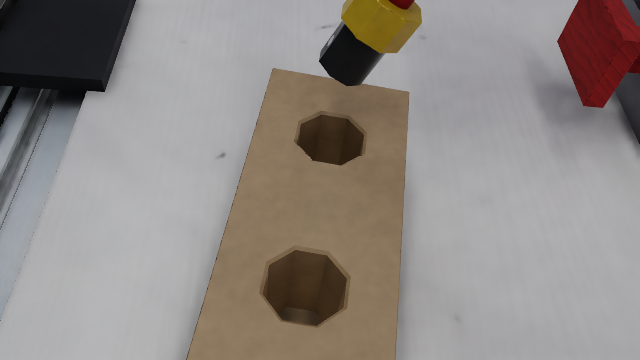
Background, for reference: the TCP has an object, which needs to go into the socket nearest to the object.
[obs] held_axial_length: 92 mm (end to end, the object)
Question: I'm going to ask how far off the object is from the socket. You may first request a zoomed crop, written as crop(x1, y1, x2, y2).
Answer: crop(180, 0, 430, 250)
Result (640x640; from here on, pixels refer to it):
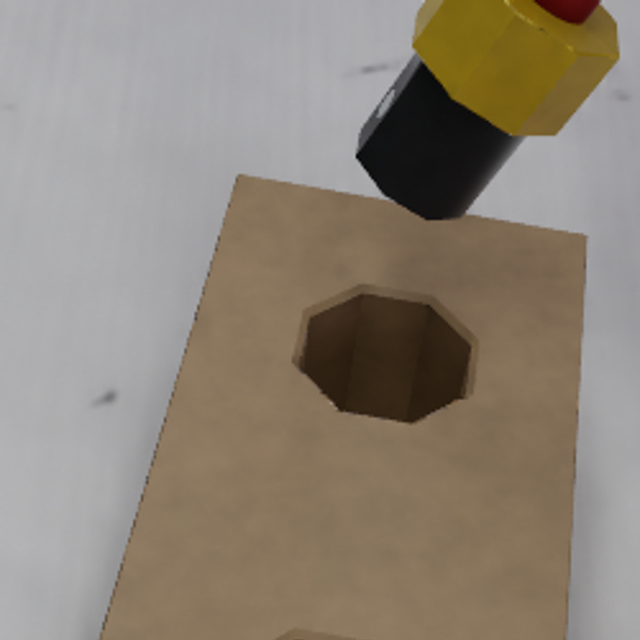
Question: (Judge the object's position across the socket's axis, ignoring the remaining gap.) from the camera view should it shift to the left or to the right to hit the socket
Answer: to the right
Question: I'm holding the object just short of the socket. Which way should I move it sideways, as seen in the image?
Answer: Right.
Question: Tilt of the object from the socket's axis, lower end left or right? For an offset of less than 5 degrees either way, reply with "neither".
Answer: left
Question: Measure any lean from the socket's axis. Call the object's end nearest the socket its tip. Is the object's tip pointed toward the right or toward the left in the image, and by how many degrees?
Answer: Toward the left, 24°
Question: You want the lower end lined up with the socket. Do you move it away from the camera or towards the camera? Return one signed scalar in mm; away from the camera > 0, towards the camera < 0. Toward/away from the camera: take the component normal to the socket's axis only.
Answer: -3.4
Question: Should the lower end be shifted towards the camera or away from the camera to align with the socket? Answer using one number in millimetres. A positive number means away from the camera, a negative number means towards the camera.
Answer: -3.4
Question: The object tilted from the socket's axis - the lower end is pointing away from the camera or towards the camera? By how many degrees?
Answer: towards, 8 degrees
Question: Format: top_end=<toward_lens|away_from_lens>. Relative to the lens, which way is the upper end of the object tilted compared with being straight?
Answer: top_end=away_from_lens
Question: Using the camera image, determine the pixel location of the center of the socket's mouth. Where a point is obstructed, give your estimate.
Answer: (387, 351)
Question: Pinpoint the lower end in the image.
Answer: (409, 175)
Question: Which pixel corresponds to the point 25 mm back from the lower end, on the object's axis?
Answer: (523, 25)
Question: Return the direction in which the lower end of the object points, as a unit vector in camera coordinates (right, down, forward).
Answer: [-0.52, 0.60, 0.61]
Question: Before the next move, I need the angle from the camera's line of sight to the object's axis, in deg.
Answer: 62 degrees
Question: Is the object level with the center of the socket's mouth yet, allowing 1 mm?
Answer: no
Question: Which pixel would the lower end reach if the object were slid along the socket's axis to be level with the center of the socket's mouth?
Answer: (381, 333)
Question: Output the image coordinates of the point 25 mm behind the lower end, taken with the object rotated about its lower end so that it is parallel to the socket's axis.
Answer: (438, 7)
